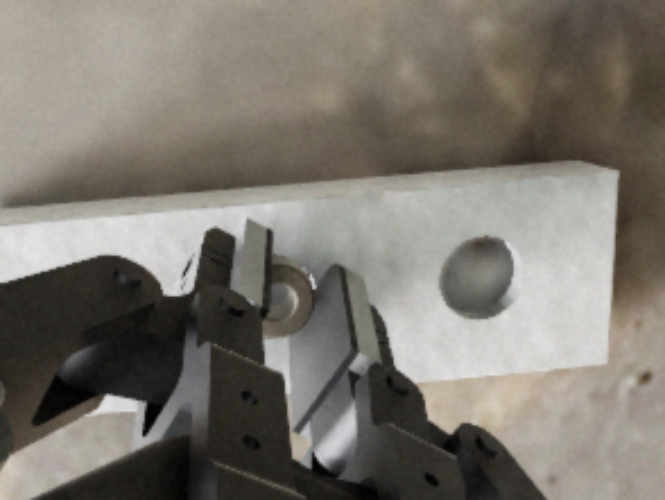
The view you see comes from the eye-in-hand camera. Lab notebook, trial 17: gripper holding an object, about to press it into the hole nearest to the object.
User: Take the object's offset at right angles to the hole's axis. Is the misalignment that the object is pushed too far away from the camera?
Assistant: No
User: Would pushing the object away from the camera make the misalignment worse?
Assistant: No
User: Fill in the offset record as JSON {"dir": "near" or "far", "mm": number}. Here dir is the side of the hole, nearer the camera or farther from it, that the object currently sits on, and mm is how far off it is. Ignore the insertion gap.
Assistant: {"dir": "near", "mm": 3}
